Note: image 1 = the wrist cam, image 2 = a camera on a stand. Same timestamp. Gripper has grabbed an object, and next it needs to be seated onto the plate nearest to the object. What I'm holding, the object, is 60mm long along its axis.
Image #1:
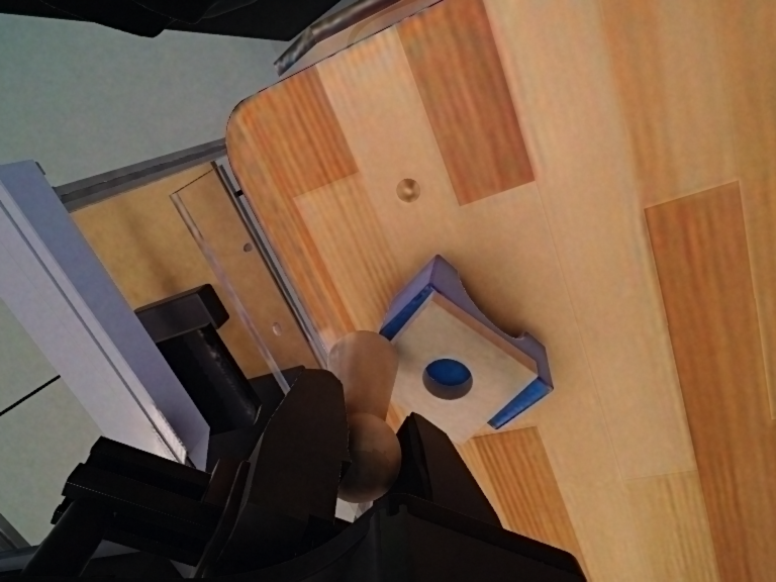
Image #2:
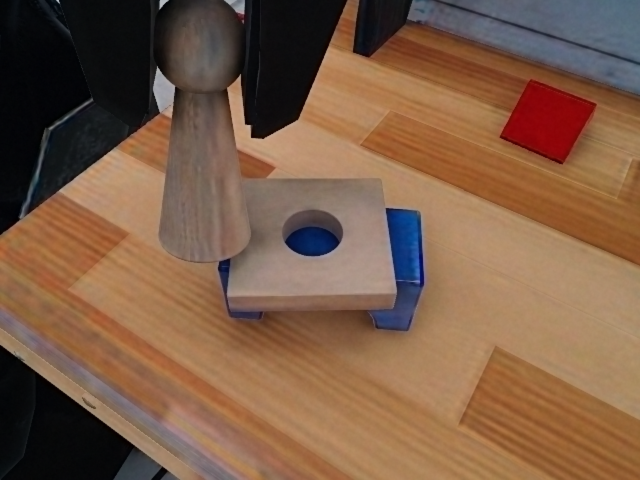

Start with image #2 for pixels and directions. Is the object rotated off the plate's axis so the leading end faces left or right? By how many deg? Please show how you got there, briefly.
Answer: Leading end at [205, 235]
50 mm back along its center line: [200, 45]
If it were straight, that would be at [166, 72]
The difference has a component of 31.5 px right
At about 5.07 px/mm, that's 31.5 / 5.07 = 6.2 mm
Its rear end leans asin(6.2 / 50) = 7° that way, so its leading end points left
Final answer: 7° left
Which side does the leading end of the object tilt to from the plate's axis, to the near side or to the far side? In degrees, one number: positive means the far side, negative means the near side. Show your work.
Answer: If it were straight, the object would be seen about 40° from end-on
It's seen about 53° from end-on
Its rear end leans 53 - 40 = 13° to the far side, so its leading end points to the near side
Final answer: -13
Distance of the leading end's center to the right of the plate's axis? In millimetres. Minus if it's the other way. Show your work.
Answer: Leading end at [205, 235], plate at [311, 231]
Gap along the axis ≈ 8.0 mm
Pushed straight on, it lands at [209, 253]
Its miss has a component of 103.5 px left
Scale that way ≈ 3.56 px/mm
Offset = 103.5 / 3.56 = 29.1 mm
Final answer: -29.1
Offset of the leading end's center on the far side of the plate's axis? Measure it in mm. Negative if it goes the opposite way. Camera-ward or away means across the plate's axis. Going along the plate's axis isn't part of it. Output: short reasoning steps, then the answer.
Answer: Image #2: leading end at [205, 235], plate at [311, 231]
Image #1: leading end at [363, 362], plate at [446, 379]
Let g be the gap along the axis, d the offset away from image #2's camera, and s the offset to the right in image #2
s ≈ -29.1 mm
In image #2 it looks -1.5 mm out along the axis: 0.63 g + 0.76 d + 0.11 s = -1.5
In image #1 it looks -1.5 mm out along the axis: 0.59 g - 0.74 d + 0.33 s = -1.5
Solving: g = 8.1 mm, d = -4.5 mm
Final answer: -4.5
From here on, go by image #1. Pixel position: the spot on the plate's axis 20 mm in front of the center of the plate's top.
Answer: [442, 417]
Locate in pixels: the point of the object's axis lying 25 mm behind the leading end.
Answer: [361, 401]
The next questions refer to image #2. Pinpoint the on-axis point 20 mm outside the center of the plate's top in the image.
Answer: [311, 182]
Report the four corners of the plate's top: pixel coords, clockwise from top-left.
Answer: [237, 177], [382, 177], [398, 294], [225, 295]
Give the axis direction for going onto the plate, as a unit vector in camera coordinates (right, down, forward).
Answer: [-0.02, 0.62, 0.78]
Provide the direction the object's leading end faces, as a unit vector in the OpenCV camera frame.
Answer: [-0.11, 0.79, 0.60]
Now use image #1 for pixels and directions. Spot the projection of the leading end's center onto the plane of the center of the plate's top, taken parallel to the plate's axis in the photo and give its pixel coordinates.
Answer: [368, 349]
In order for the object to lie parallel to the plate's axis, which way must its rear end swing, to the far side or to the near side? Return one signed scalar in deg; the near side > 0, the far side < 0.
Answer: -11
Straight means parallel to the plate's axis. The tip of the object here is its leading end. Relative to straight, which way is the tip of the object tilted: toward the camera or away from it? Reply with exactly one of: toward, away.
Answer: away
